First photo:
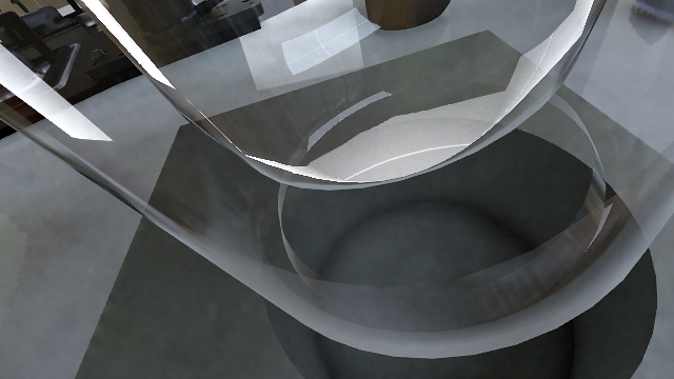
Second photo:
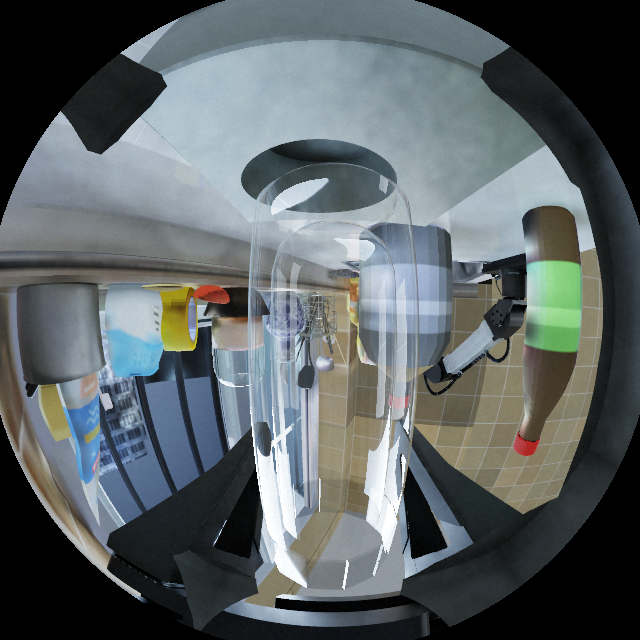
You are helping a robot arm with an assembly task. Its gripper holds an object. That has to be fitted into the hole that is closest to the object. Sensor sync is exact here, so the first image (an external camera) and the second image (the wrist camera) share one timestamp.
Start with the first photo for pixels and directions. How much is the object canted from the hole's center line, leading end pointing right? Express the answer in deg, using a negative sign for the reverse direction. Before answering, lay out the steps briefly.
Leading end at [411, 172]
20 mm back along its center line: [380, 70]
If it were straight, that would be at [400, 63]
The difference has a component of 20.6 px left
At about 8.11 px/mm, that's 20.6 / 8.11 = 2.5 mm
Its rear end leans asin(2.5 / 20) = 7° that way, so its leading end points right
Final answer: 7
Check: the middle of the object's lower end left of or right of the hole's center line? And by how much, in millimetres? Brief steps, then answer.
Leading end at [411, 172], hole at [421, 223]
Gap along the axis ≈ 8.0 mm
Pushed straight in, it lands at [414, 201]
Its miss has a component of 5.2 px left
Scale that way ≈ 5.52 px/mm
Offset = 5.2 / 5.52 = 0.9 mm
Final answer: Left, 0.9 mm
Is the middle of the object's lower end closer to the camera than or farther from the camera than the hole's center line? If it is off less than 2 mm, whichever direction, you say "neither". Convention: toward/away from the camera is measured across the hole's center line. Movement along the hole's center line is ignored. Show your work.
The first photo: leading end at [411, 172], hole at [421, 223]
The second photo: leading end at [332, 203], hole at [318, 186]
Let g be the gap along the axis, d the offset away from the first photo's camera, and s the offset to the right in the first photo
s ≈ -0.9 mm
In the first photo it looks 8.8 mm out along the axis: 0.56 g + 0.83 d + 0.01 s = 8.8
In the second photo it looks 7.1 mm out along the axis: 0.88 g + 0.1 d + 0.46 s = 7.1
Solving: g = 7.9 mm, d = 5.3 mm
Final answer: Farther
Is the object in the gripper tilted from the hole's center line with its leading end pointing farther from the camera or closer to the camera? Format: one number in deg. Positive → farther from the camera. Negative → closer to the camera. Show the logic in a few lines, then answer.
If it were straight, the object would be seen about 44° from end-on
It's seen about 43° from end-on
Its rear end leans 44 - 43 = 1° closer to the camera, so its leading end points farther from the camera
Final answer: 1
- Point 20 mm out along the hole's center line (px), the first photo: [414, 138]
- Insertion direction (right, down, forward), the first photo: [0.25, 0.65, 0.72]
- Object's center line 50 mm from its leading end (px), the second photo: [333, 331]
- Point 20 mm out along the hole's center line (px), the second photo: [318, 231]
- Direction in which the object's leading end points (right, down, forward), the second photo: [0.00, -1.00, 0.04]
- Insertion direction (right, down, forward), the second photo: [0.01, -1.00, -0.09]
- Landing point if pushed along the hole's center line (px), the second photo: [331, 186]
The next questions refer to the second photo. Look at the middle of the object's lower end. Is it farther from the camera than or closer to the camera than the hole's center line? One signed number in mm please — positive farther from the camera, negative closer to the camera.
0.3
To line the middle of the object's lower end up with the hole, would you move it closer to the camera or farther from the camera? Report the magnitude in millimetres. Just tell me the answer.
Closer, 0.3 mm
